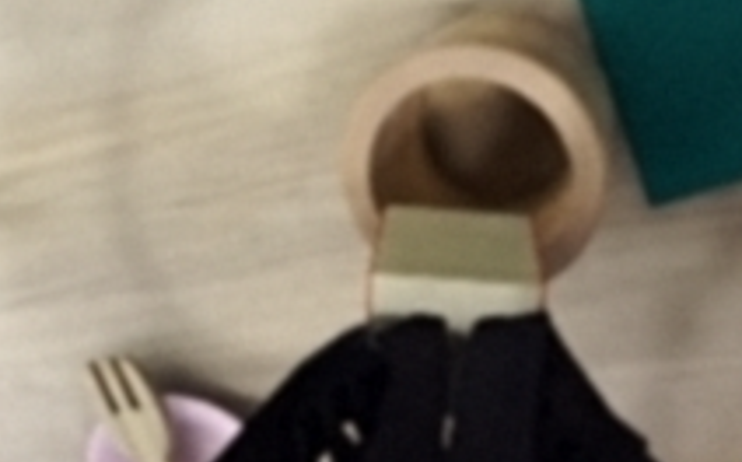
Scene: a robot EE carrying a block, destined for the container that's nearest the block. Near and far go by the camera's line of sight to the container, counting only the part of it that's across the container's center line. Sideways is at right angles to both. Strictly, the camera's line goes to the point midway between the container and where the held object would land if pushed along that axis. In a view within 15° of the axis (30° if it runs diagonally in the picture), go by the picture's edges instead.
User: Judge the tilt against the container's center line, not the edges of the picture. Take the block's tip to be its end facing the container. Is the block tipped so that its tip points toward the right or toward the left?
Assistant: Its tip points toward the left.
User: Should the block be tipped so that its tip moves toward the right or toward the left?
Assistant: Its tip should move toward the right.
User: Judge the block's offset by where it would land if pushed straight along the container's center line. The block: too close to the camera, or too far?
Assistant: Too far
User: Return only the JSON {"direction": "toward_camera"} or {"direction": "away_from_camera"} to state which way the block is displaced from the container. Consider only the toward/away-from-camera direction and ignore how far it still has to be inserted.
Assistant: {"direction": "away_from_camera"}
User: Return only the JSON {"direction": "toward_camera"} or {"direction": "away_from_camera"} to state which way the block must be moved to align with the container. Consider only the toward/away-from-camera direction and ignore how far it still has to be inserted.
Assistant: {"direction": "toward_camera"}
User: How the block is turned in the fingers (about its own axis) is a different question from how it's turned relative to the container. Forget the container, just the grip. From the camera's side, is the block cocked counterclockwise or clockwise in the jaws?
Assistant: clockwise
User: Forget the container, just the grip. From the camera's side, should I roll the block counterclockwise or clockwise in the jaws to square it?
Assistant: counterclockwise
